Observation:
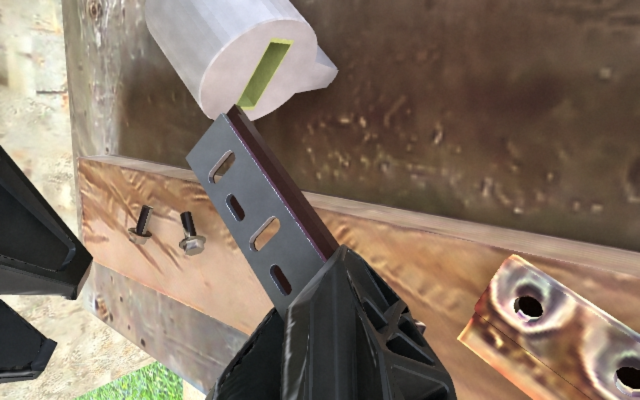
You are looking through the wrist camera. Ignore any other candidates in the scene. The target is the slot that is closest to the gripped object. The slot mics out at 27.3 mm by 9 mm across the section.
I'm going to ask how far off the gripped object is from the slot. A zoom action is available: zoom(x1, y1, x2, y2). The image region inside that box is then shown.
zoom(30, 0, 370, 340)
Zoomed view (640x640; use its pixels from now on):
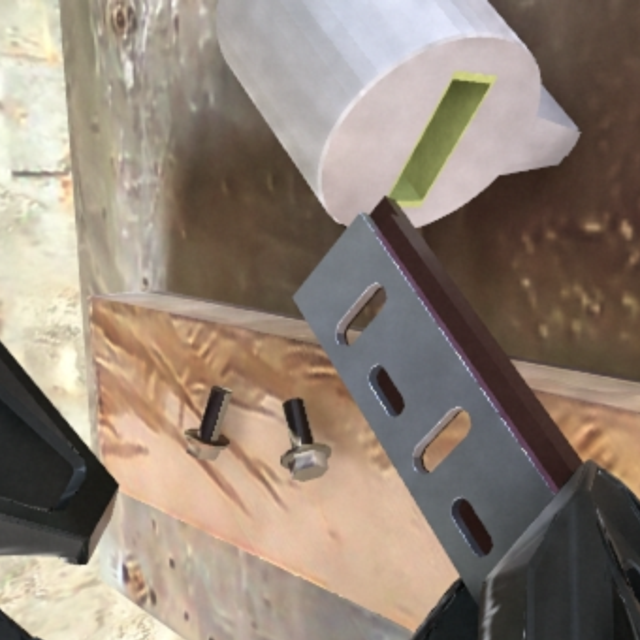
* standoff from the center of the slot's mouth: 0.014 m
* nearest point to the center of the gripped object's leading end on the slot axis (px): (476, 198)
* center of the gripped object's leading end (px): (342, 249)
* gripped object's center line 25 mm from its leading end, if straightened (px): (422, 369)
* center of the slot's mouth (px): (436, 144)
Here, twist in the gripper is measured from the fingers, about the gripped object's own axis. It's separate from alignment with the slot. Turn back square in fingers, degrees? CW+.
-5°
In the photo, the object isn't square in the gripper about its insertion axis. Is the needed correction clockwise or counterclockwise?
Counterclockwise
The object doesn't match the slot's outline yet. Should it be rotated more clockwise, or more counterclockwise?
It should be rotated more counterclockwise.
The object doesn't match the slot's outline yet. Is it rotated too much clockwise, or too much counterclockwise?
It's rotated too much clockwise.
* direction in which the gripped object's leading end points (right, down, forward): [-0.54, -0.74, 0.40]
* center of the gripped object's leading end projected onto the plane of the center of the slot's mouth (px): (302, 189)
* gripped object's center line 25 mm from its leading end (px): (417, 363)
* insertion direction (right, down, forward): [-0.56, -0.77, 0.31]
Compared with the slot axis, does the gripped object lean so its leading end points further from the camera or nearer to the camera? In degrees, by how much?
6° further
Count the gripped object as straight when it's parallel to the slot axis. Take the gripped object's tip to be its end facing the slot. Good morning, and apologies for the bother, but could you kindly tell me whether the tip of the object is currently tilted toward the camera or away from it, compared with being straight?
Away
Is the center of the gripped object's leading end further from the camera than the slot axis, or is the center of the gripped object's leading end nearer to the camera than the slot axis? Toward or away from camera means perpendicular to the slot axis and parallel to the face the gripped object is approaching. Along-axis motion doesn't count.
nearer
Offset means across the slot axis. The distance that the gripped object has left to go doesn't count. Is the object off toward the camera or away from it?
toward
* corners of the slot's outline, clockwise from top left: (453, 79), (491, 83), (422, 200), (385, 201)
